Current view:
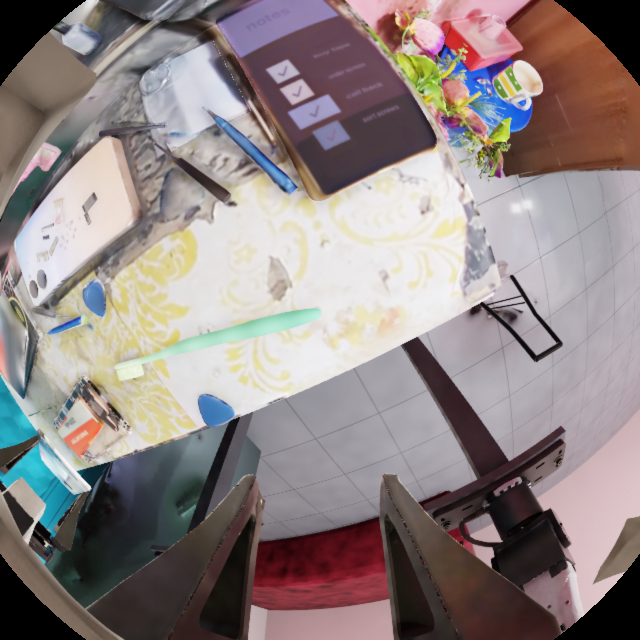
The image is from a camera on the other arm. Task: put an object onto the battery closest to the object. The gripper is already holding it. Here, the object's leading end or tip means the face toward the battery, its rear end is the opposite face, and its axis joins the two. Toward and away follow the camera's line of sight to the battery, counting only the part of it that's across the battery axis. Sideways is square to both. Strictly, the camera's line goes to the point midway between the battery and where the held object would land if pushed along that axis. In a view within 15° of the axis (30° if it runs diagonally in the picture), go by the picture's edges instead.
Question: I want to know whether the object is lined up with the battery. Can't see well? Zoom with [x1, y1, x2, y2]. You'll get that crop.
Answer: [10, 350, 160, 500]
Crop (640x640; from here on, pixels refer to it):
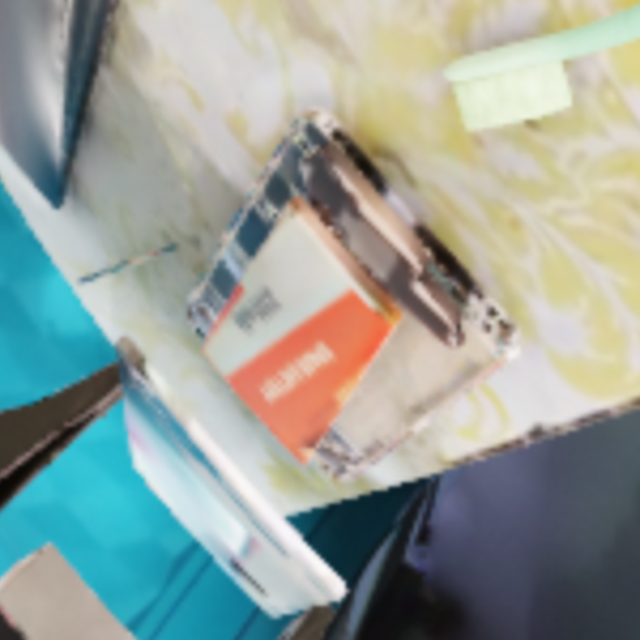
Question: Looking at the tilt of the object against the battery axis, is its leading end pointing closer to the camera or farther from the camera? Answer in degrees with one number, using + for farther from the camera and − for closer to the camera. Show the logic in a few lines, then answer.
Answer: If it were straight, the object would be seen about 74° from end-on
It's seen about 82° from end-on
Its rear end leans 82 - 74 = 8° farther from the camera, so its leading end points closer to the camera
Answer: -8
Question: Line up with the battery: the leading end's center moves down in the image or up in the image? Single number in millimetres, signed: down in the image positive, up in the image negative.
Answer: -10.0
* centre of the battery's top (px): (291, 352)
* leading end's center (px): (212, 500)
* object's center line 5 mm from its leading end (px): (202, 511)
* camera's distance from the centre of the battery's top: 37.9 cm
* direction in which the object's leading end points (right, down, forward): [0.15, -0.37, 0.91]
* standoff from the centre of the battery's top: 42.8 mm
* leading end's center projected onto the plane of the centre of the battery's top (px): (288, 408)
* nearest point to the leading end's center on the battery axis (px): (206, 448)
